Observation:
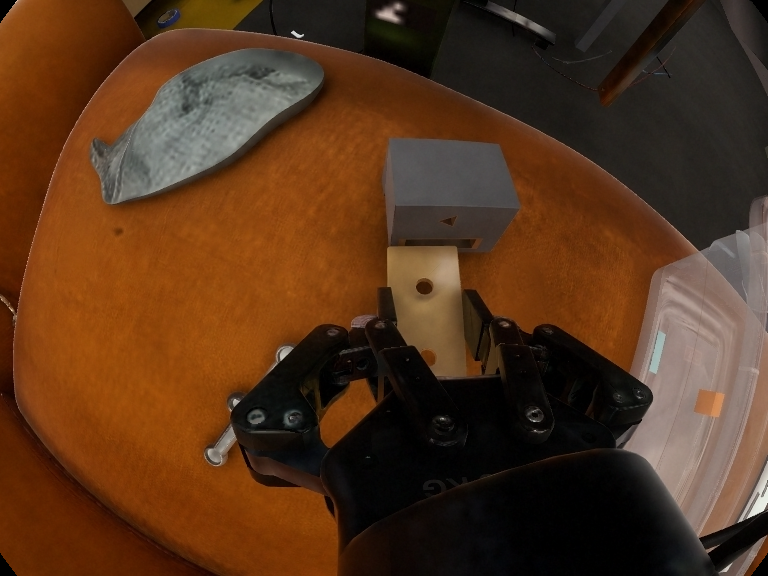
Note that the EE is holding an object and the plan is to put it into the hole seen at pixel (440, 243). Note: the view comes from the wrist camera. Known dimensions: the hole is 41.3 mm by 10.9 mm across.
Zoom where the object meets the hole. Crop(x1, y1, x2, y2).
crop(360, 200, 530, 370)
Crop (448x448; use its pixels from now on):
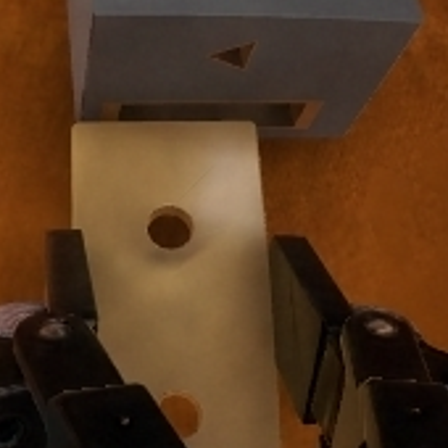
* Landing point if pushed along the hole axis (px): (162, 124)
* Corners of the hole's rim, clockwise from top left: (120, 104), (307, 103), (293, 127), (115, 129)
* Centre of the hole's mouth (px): (211, 115)

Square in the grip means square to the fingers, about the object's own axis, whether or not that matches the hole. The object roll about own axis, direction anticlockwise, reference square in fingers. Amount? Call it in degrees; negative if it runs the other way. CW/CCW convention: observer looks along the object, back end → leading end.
+6
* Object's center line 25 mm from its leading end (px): (168, 237)
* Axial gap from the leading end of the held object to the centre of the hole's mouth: 1.6 mm
